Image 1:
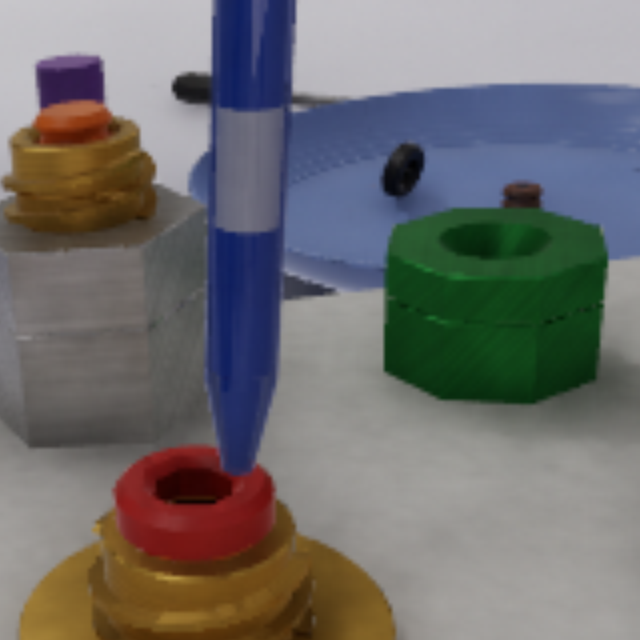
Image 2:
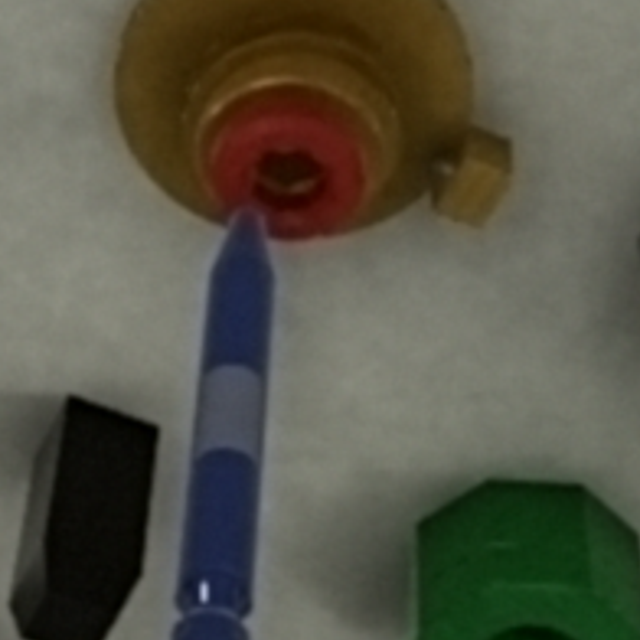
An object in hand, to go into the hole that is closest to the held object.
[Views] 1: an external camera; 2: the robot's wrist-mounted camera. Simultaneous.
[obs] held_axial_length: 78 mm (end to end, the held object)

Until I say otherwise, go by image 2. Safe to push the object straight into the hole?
Not yet. Tilt the object's rear end 4 deg towards the camera, pivoting on its leading end. Shift the object 0.0043 m right and 0.0032 m towards the camera. Then slide it straight in.
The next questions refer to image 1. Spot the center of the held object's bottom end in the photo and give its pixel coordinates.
(237, 469)
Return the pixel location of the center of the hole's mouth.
(192, 479)
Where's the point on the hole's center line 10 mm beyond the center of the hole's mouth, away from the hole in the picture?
(188, 399)
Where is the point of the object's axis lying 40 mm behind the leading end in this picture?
(250, 102)
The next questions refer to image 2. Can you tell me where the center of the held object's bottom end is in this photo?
(247, 217)
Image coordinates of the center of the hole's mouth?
(287, 186)
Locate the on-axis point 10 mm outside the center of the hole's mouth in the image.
(284, 238)
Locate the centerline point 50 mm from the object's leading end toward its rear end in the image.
(218, 543)
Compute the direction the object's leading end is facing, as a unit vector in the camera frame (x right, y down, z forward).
[0.07, -0.68, 0.73]
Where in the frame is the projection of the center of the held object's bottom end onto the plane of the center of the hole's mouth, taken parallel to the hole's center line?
(248, 206)
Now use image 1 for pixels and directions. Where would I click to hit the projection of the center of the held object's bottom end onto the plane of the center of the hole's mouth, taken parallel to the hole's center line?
(238, 486)
